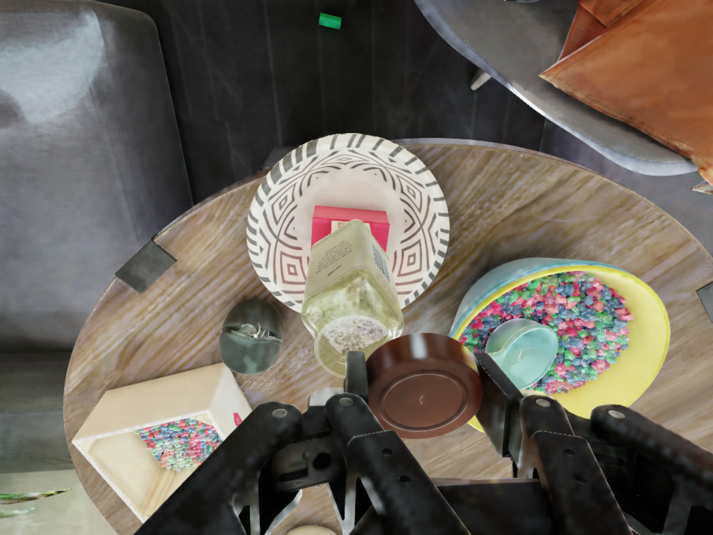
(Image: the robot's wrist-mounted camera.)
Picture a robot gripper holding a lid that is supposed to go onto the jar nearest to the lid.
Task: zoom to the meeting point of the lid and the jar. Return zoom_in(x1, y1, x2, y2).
zoom_in(270, 220, 550, 500)
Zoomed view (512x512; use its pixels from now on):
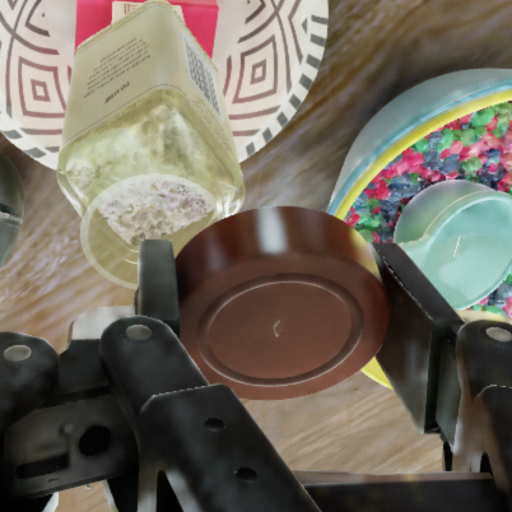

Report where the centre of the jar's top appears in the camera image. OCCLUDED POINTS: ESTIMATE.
(154, 235)

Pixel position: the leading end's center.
(270, 285)

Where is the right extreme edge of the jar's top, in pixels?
(227, 225)

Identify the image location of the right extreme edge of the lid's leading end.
(377, 273)

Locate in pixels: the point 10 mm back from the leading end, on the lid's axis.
(277, 323)

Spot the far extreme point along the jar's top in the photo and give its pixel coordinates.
(163, 290)

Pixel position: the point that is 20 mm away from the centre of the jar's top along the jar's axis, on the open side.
(156, 289)

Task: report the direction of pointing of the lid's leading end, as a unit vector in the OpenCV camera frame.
[-0.03, -0.54, 0.84]

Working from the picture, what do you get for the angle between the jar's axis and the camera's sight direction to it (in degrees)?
39

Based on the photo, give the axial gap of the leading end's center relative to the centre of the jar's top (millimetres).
34

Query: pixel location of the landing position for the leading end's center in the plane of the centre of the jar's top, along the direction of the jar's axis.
(247, 191)

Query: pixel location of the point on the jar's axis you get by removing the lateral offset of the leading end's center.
(158, 333)

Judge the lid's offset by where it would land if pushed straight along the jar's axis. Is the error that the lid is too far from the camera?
No

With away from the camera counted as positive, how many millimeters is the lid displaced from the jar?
-10 mm

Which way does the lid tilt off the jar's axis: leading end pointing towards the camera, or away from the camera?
Towards

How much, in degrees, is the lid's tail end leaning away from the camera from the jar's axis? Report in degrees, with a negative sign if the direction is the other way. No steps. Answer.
+5
